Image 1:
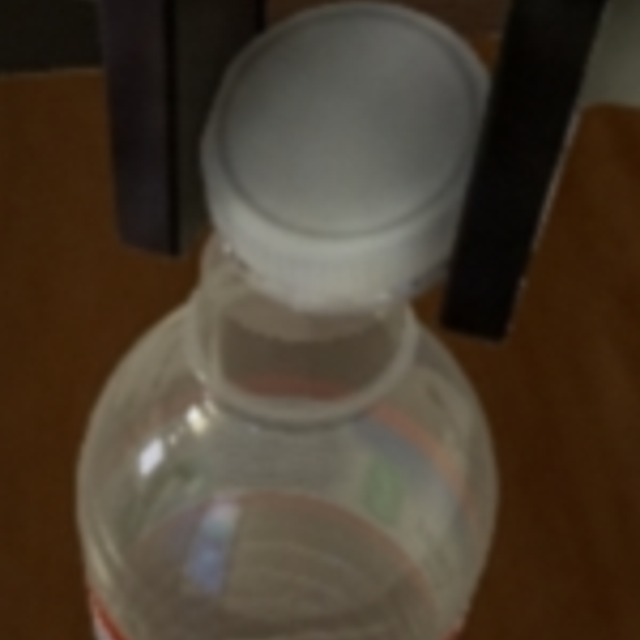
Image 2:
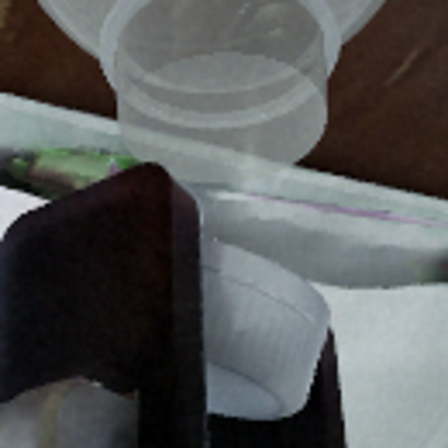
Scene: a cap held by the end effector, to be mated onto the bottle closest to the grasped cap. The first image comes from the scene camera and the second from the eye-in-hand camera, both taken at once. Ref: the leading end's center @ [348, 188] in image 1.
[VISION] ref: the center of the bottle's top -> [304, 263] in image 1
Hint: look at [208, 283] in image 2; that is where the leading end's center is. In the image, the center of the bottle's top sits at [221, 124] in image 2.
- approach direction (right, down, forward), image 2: [0.01, -0.85, 0.53]
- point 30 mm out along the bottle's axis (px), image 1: [326, 37]

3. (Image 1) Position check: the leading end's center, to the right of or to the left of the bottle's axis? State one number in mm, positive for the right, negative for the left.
4

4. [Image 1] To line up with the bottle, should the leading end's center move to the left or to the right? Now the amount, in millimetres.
4 mm left

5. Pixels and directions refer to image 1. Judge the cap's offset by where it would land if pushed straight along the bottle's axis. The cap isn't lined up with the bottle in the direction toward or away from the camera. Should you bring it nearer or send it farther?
Farther

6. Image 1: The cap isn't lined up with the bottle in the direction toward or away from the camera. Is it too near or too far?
Too near
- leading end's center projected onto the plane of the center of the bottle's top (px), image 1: [332, 307]
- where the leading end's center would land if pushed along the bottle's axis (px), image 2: [204, 161]
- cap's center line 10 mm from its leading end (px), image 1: [346, 132]
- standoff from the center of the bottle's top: 17 mm

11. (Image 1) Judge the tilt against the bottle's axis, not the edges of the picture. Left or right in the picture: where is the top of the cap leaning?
Left

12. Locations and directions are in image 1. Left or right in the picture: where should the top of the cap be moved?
Right
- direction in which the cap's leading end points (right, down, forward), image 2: [0.30, -0.89, 0.34]

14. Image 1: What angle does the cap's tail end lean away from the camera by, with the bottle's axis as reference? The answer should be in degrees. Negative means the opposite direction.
-19

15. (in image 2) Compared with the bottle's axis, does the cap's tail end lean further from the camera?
yes

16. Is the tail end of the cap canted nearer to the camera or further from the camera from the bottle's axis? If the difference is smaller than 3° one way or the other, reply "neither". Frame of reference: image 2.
further
